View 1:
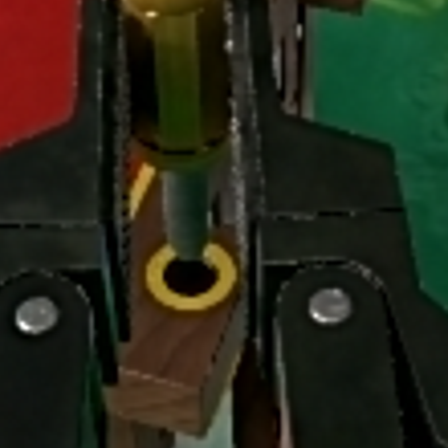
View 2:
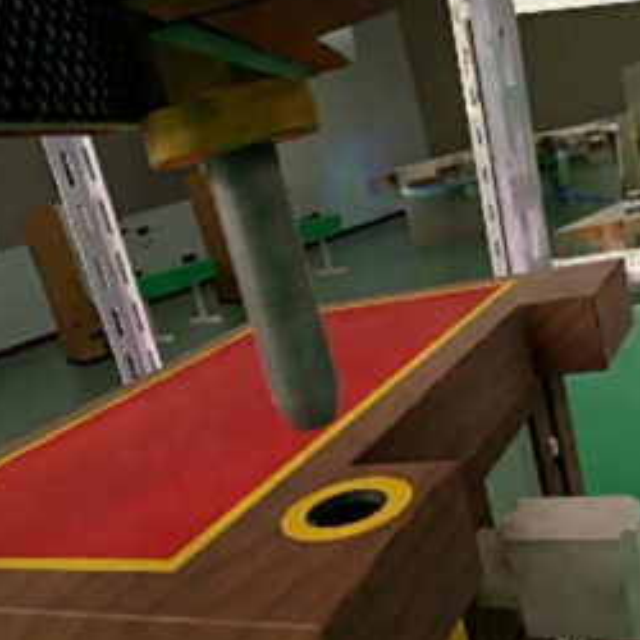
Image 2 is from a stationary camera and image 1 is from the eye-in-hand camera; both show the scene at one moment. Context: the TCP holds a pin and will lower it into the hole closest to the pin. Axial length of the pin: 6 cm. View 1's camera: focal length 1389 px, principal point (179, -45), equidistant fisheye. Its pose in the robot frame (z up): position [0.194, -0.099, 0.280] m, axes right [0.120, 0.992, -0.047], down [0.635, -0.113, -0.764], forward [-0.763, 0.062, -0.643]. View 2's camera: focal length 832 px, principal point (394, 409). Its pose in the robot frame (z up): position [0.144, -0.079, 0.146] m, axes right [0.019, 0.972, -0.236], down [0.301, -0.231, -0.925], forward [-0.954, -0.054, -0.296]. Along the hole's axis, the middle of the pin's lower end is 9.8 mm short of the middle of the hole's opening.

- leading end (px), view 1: (189, 251)
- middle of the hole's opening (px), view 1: (190, 274)
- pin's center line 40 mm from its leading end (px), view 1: (176, 42)
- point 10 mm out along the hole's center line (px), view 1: (187, 232)
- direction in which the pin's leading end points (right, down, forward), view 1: [0.04, 0.78, 0.63]
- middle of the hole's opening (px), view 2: (346, 506)
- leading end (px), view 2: (315, 424)
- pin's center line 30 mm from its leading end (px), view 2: (217, 72)
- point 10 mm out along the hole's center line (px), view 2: (319, 410)
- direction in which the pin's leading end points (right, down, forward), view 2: [0.23, 0.93, 0.28]
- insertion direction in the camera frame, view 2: [0.24, 0.93, 0.30]
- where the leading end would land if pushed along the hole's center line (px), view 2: (343, 521)
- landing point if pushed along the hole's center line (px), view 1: (192, 291)
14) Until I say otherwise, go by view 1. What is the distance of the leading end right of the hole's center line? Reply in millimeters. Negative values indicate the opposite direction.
0.0
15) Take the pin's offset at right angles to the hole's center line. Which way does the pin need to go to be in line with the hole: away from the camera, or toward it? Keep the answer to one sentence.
It needs to go away from the camera.
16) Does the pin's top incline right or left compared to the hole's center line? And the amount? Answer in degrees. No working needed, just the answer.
0°
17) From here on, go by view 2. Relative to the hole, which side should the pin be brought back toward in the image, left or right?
Right
